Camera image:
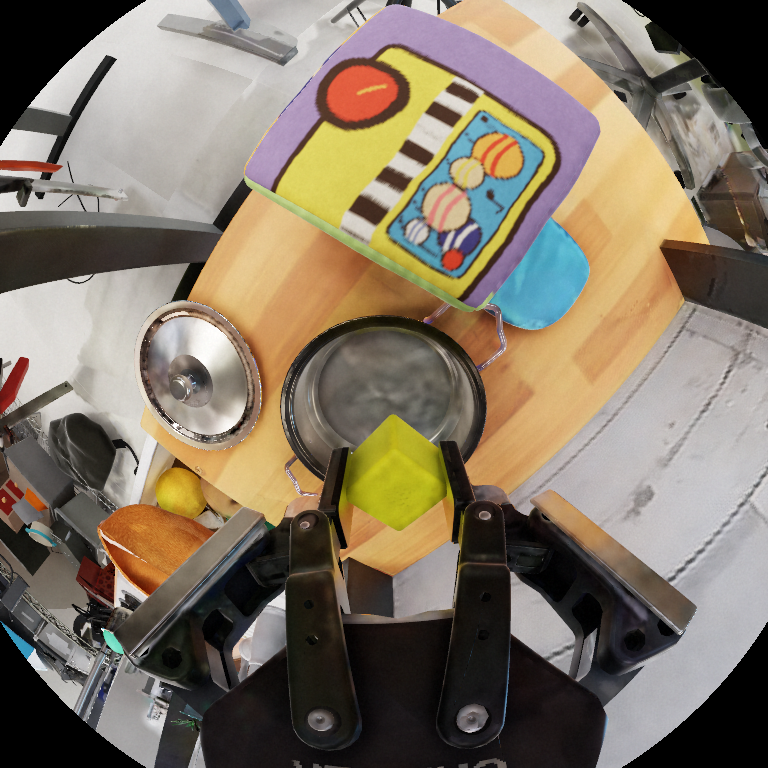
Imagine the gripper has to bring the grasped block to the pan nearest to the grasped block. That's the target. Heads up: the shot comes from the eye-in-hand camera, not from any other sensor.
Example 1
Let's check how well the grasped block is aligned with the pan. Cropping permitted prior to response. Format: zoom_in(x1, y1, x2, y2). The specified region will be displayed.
zoom_in(230, 160, 620, 550)
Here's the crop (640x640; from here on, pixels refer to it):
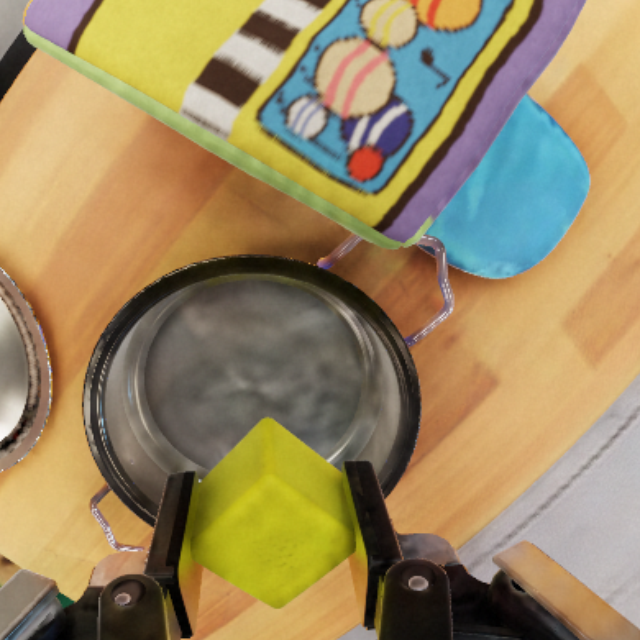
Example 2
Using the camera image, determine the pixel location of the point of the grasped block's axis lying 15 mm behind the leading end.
[272, 514]
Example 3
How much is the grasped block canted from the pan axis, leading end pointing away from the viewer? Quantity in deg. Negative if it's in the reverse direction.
1.2
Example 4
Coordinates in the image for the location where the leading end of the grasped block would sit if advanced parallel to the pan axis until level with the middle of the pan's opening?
[270, 447]
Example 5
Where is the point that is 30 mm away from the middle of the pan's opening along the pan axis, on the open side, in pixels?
[249, 490]
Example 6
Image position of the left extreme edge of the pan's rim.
[89, 428]
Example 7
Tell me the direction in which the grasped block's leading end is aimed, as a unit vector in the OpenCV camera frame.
[0.01, -0.36, 0.93]
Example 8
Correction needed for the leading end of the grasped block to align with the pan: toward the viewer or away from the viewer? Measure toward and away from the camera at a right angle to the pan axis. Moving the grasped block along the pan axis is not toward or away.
toward
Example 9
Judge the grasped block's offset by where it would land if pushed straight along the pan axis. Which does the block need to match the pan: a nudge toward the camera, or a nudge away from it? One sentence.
It needs a nudge toward the camera.
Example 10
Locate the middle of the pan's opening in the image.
[251, 429]
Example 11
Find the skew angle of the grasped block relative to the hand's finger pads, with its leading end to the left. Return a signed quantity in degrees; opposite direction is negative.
0.2
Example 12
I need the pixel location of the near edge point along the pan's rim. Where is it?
[248, 261]
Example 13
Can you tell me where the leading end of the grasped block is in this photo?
[271, 480]
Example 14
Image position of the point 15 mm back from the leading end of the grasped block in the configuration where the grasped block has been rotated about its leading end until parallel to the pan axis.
[272, 515]
